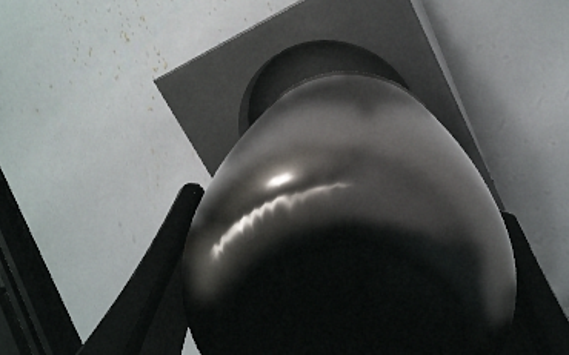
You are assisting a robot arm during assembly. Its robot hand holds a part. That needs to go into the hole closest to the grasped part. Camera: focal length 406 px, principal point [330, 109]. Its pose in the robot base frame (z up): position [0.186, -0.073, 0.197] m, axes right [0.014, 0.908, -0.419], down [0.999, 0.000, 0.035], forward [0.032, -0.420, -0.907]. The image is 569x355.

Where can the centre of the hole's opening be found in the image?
[326, 132]

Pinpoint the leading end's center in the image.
[346, 167]

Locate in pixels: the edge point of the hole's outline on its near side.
[355, 45]

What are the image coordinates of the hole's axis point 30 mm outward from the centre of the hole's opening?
[313, 162]

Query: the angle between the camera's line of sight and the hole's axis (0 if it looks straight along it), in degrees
21°

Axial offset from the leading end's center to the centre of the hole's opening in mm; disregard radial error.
19.4 mm

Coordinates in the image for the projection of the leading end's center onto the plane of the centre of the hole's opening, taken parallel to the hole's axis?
[351, 147]

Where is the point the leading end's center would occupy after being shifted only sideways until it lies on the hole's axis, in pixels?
[318, 150]

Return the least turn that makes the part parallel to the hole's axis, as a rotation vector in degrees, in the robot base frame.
[5, -2, -1]

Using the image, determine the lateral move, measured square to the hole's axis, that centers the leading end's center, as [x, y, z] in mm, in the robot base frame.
[-5.9, -8.9, 4.1]

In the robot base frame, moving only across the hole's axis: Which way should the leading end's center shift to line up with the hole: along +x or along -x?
-x

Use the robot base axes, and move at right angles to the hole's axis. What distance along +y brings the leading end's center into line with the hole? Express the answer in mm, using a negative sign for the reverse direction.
-8.9

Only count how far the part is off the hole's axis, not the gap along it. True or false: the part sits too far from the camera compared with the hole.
True
